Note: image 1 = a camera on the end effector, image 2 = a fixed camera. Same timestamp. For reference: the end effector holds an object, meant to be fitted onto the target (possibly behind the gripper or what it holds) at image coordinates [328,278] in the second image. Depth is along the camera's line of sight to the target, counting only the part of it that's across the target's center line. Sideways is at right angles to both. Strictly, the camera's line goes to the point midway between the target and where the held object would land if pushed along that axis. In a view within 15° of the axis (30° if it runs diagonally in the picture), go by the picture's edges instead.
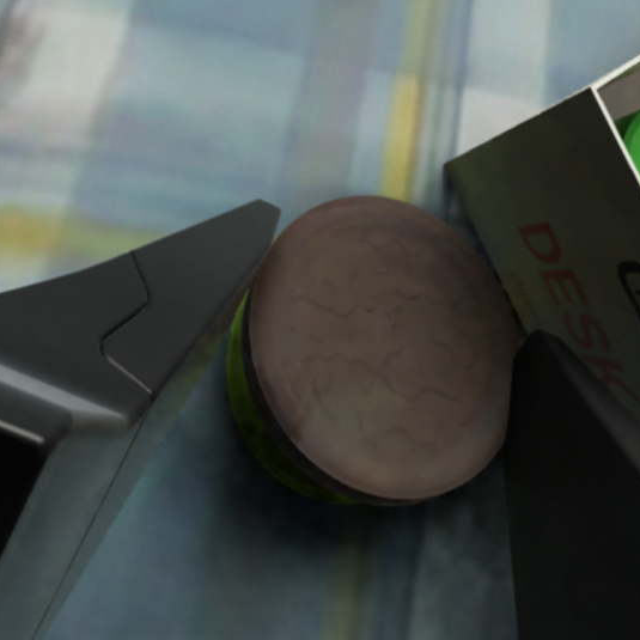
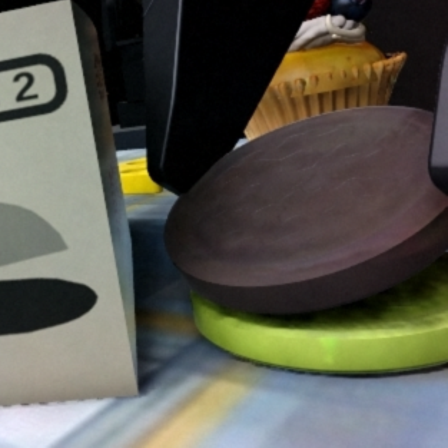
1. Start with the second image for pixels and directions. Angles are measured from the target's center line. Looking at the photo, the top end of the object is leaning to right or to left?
left
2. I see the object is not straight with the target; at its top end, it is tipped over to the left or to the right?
It is tipped to the left.
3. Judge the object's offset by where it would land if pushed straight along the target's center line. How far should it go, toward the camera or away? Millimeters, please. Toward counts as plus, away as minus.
-2.7 mm
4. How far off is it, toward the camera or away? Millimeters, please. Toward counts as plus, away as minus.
+2.7 mm
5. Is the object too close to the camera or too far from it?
Too close
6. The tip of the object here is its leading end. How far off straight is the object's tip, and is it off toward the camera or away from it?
20.7°, away from the camera
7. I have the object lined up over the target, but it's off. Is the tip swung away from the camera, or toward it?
Away from the camera.
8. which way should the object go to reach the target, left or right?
right
